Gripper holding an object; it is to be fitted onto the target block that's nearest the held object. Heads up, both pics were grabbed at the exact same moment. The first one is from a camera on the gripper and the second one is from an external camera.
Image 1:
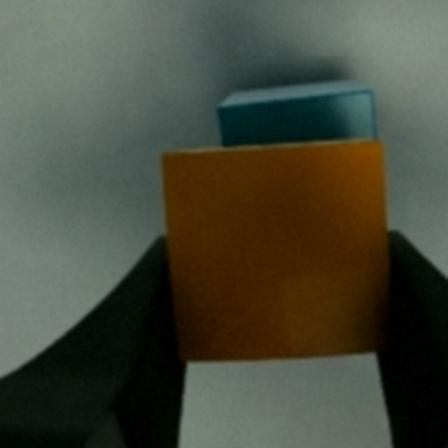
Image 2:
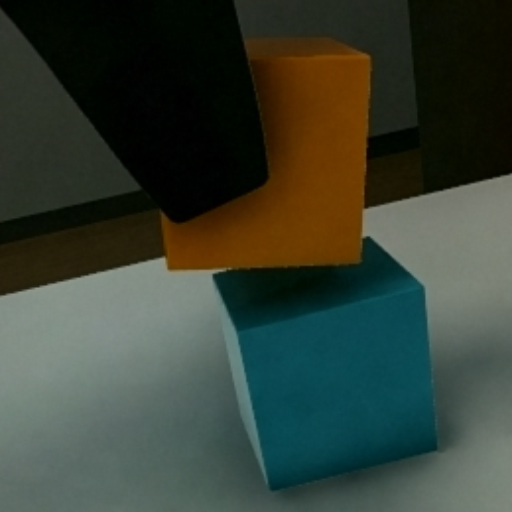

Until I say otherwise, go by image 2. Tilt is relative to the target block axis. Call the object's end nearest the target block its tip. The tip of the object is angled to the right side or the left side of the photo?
It is angled to the left side.
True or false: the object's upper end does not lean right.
false
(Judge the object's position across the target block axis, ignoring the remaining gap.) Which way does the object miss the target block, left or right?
left
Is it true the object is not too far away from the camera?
No
